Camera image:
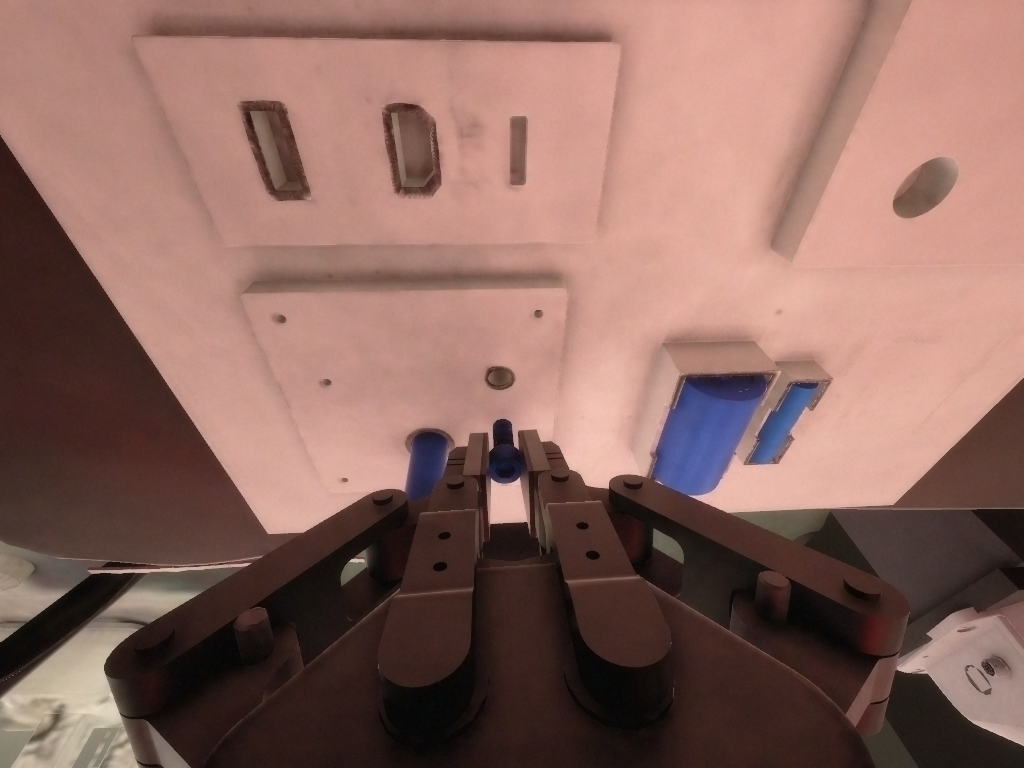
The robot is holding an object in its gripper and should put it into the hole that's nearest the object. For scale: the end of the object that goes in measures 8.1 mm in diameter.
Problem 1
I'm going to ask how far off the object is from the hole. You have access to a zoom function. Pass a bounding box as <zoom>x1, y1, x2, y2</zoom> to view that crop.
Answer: <zoom>420, 320, 590, 490</zoom>
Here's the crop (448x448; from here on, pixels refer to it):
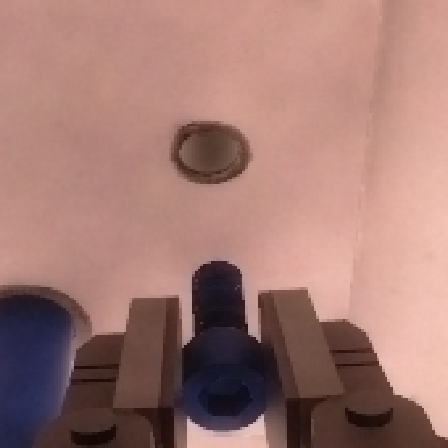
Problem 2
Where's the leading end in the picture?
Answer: (217, 279)
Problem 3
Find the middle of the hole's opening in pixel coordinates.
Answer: (209, 153)
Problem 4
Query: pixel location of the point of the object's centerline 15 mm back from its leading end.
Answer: (221, 338)
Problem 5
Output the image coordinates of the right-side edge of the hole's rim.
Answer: (238, 151)
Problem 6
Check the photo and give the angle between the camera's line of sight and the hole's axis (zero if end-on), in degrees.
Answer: 39
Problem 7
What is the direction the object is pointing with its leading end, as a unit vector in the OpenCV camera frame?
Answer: [-0.06, -0.50, 0.87]
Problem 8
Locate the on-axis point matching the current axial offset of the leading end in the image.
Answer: (210, 182)
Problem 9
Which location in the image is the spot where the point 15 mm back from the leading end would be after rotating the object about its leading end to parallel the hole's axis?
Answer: (221, 351)
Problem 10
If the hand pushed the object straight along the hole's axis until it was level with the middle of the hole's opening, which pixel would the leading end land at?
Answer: (215, 249)
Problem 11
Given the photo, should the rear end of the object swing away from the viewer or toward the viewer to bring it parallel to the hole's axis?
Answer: away
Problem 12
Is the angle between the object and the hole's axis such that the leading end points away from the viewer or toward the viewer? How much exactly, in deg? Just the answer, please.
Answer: 10° away
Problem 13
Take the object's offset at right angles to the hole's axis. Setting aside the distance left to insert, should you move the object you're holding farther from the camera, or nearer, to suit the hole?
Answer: Nearer
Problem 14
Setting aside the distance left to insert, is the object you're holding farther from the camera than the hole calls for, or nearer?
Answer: Farther
